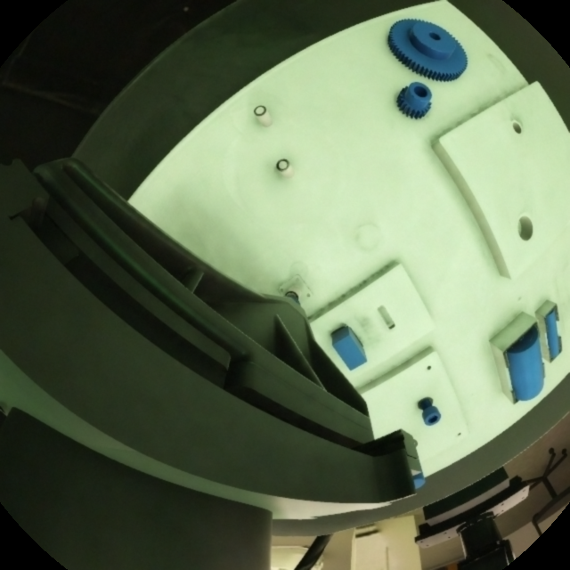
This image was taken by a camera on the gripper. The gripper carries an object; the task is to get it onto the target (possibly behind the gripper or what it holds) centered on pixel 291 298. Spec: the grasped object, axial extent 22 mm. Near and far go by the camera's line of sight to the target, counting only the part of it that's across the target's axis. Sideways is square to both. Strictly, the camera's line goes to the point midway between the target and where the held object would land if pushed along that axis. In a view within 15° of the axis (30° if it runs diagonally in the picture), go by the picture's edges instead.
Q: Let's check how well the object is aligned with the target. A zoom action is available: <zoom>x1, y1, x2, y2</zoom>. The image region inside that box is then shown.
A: <zoom>250, 250, 350, 350</zoom>
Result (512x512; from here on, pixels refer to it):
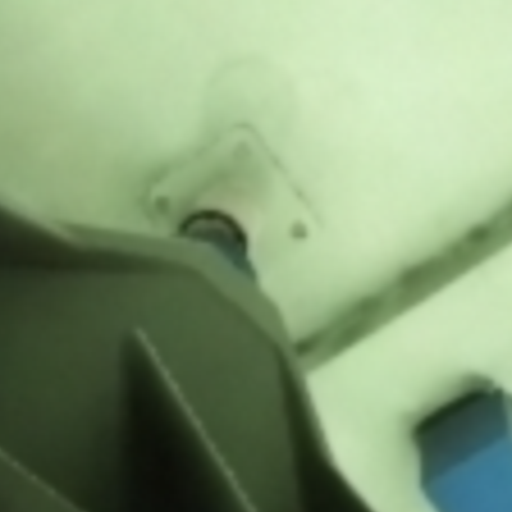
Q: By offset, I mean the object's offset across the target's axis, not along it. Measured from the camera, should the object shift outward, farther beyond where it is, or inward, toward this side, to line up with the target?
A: Inward
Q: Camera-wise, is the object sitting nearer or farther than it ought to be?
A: farther
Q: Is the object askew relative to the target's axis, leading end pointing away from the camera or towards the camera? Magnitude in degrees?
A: Can't tell exactly from this view: somewhere between 21 degrees towards and 8 degrees away. A closer look or another angle would help.
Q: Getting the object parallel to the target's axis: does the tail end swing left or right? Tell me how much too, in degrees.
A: Can't tell exactly from this view: somewhere between 16 degrees left and 13 degrees right. I'd look again from closer, or from another side.
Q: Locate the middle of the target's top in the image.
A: (211, 247)
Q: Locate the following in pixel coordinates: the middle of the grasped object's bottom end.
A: (198, 289)
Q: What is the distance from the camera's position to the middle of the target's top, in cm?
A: 14.3 cm
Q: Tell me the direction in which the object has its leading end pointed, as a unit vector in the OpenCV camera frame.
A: [0.24, -0.28, 0.93]
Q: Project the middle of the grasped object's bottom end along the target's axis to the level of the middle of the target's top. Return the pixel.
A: (202, 282)
